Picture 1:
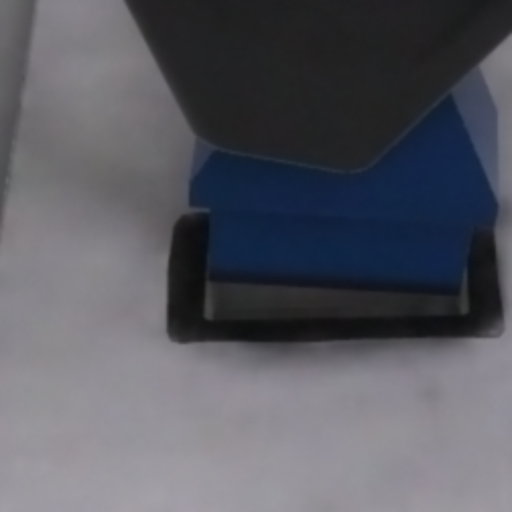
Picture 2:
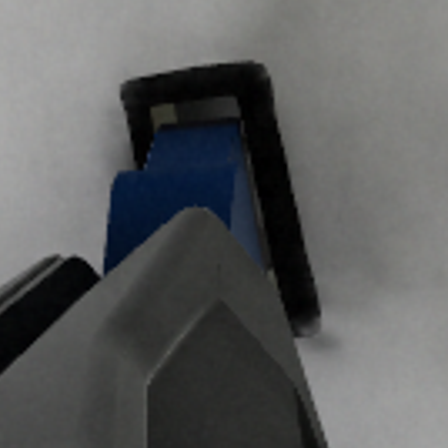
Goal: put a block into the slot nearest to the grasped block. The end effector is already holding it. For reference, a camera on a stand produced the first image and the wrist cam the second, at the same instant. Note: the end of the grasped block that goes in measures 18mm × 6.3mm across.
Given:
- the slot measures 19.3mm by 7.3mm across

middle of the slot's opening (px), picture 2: [216, 212]
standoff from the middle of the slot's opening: 2.2 mm
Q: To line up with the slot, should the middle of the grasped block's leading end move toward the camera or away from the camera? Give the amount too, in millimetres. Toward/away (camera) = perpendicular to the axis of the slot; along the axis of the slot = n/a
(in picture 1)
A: toward, 0.5 mm
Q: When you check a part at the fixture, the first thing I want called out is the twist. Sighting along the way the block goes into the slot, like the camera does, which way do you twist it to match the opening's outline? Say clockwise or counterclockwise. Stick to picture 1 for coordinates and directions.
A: counterclockwise
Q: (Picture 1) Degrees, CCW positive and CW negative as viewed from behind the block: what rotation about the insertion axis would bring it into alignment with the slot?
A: 2.8°
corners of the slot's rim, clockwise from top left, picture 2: [145, 107], [237, 94], [284, 314], [196, 324]
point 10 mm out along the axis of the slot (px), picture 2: [196, 268]
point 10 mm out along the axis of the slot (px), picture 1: [338, 193]
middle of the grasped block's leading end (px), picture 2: [218, 223]
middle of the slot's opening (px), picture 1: [338, 278]
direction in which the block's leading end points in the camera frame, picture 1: [-0.20, 0.67, 0.71]
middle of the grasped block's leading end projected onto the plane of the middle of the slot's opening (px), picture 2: [222, 211]
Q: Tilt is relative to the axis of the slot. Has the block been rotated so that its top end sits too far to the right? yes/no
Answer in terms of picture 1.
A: yes
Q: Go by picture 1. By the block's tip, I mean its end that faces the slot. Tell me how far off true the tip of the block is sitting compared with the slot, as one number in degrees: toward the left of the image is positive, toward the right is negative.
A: 3.8°
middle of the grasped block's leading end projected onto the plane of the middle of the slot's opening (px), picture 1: [337, 272]
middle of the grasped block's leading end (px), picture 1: [337, 254]
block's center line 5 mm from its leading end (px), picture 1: [342, 212]
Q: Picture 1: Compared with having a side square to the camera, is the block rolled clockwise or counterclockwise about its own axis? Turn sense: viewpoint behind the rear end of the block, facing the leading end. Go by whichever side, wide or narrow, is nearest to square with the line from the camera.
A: counterclockwise
